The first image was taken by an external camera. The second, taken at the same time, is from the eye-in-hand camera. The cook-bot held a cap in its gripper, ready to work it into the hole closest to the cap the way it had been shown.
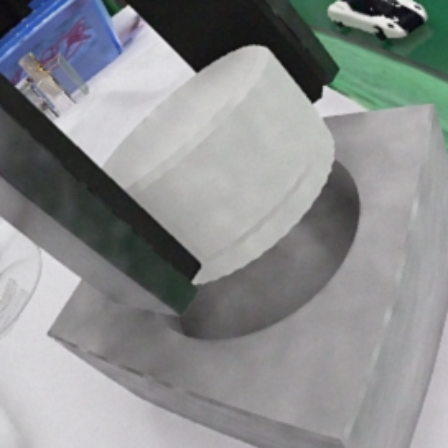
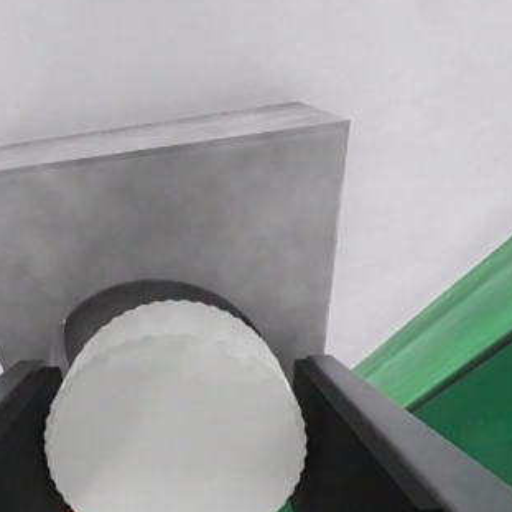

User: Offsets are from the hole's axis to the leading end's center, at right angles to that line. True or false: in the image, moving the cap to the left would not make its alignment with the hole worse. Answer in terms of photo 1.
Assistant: True
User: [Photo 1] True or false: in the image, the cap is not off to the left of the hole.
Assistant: True
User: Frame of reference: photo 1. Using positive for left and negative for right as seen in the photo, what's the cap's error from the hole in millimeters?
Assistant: -3.0 mm
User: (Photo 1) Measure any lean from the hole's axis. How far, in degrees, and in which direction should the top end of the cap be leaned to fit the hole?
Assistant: 5° to the right
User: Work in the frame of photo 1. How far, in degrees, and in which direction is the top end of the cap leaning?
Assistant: 5° to the left
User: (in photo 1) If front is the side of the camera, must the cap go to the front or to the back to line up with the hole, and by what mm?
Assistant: To the front, 1.8 mm.
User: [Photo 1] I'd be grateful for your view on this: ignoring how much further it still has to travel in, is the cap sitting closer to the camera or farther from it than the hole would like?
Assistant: farther
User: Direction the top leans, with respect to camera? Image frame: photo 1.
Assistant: Away from the camera.
